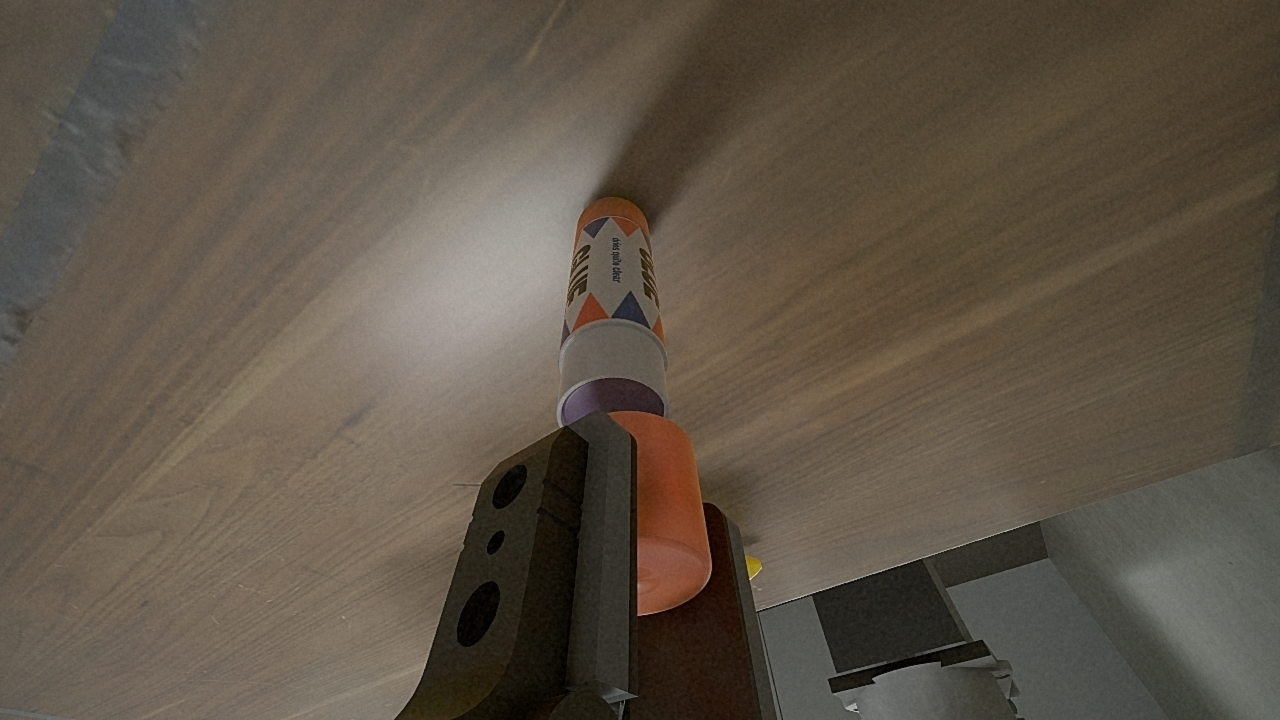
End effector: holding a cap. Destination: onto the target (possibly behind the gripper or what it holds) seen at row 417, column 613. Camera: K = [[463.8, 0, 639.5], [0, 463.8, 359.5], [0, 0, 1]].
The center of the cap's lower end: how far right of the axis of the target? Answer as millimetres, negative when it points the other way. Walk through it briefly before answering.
Leading end at (626, 459), target at (613, 417)
Gap along the axis ≈ 11.4 mm
Pushed straight on, it lands at (625, 417)
Its miss has a component of 11.4 px right
Scale that way ≈ 4.57 px/mm
Offset = 11.4 / 4.57 = 2.5 mm
=> 2.5
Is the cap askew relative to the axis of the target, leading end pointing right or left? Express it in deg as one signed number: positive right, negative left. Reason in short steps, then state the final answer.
Leading end at (626, 459)
10 mm back along its center line: (627, 501)
If it were straight, that would be at (627, 503)
The difference has a component of 0.3 px right
At about 5.44 px/mm, that's 0.3 / 5.44 = 0.1 mm
Its back end leans asin(0.1 / 10) = 1° that way, so its leading end points left
=> -1
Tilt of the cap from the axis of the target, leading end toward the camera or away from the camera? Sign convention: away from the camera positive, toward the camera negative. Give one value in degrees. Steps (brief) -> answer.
Leading end at (626, 459)
10 mm back along its center line: (627, 501)
If it were straight, that would be at (627, 503)
The difference has a component of 1.1 px toward the camera
At about 3.12 px/mm, that's 1.1 / 3.12 = 0.4 mm
Its back end leans asin(0.4 / 10) = 2° that way, so its leading end points away from the camera
=> 2
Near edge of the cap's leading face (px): (626, 410)
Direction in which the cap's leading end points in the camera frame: [-0.05, -0.61, 0.79]
